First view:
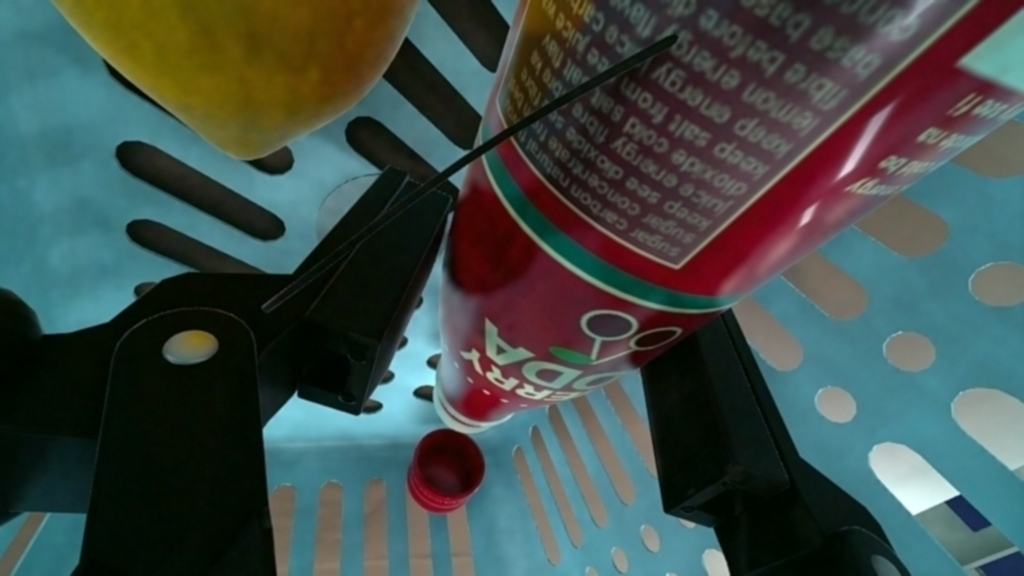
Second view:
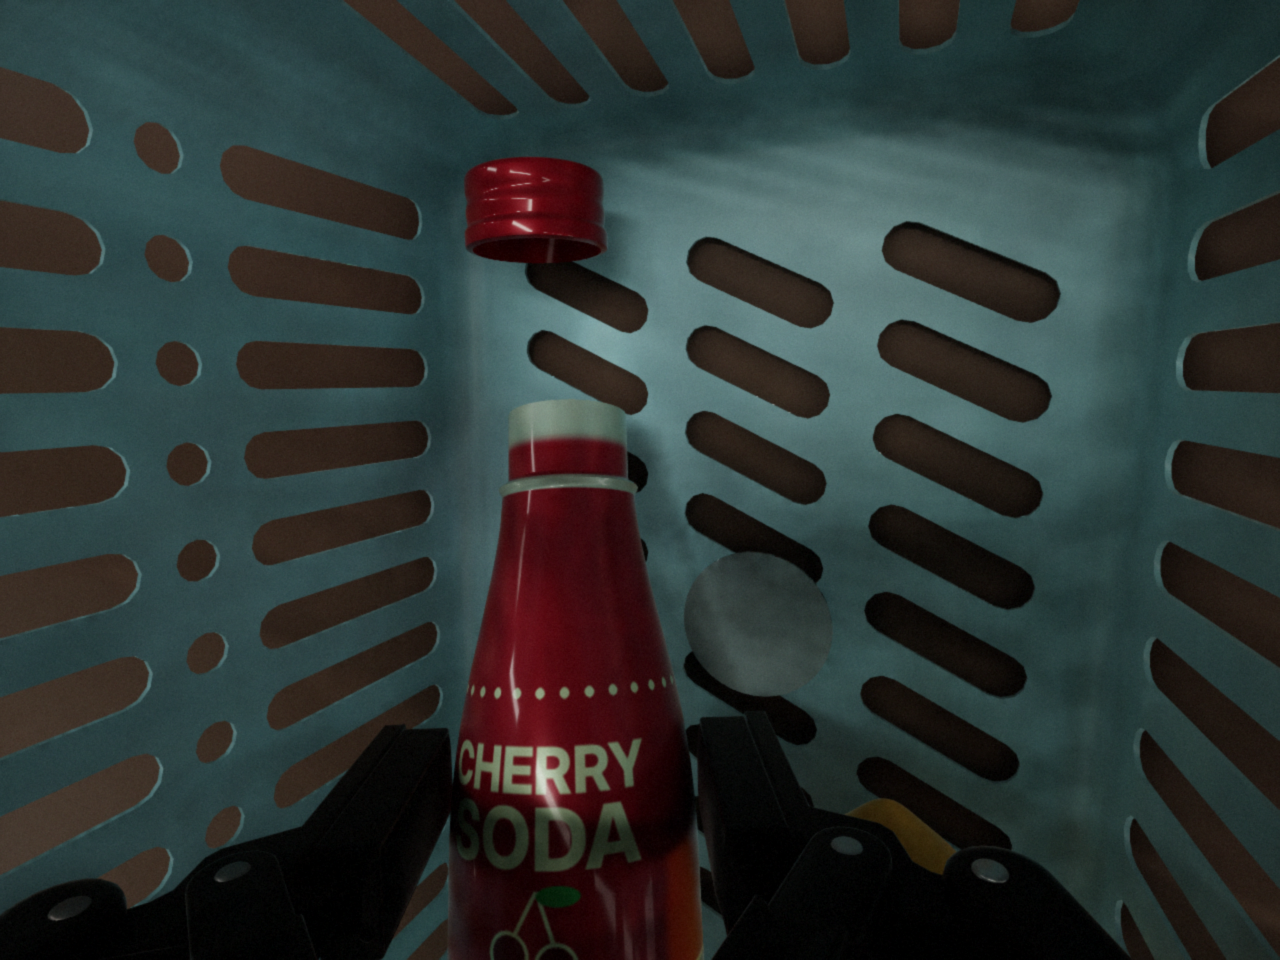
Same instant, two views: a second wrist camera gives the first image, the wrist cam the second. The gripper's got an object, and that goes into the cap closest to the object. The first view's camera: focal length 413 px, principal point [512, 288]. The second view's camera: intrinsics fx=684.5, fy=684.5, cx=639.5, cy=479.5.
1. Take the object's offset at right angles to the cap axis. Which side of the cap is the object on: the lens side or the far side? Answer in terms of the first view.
the far side
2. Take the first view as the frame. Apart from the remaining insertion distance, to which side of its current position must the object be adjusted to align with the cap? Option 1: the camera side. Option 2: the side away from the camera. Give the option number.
1
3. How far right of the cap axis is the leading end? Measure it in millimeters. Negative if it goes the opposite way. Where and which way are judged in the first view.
-6.0
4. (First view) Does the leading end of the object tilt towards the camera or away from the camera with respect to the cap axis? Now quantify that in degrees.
away, 18 deg
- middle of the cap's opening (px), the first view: [450, 460]
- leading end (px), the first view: [469, 395]
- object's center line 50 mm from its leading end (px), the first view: [509, 341]
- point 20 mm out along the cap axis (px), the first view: [464, 435]
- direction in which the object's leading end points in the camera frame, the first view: [-0.32, 0.53, 0.78]
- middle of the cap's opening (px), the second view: [537, 251]
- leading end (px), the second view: [567, 416]
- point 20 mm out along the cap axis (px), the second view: [541, 339]
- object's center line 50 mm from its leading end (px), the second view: [571, 624]
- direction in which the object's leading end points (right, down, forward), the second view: [-0.04, -0.98, 0.18]
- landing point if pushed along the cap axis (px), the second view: [561, 254]
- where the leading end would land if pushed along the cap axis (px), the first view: [442, 447]
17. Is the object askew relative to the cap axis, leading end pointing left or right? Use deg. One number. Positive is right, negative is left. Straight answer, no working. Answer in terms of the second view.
+1
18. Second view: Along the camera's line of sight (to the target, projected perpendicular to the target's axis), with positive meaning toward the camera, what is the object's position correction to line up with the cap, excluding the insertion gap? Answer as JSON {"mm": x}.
{"mm": 4.1}
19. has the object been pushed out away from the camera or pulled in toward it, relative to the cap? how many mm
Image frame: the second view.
pushed out away from the camera, 4.1 mm
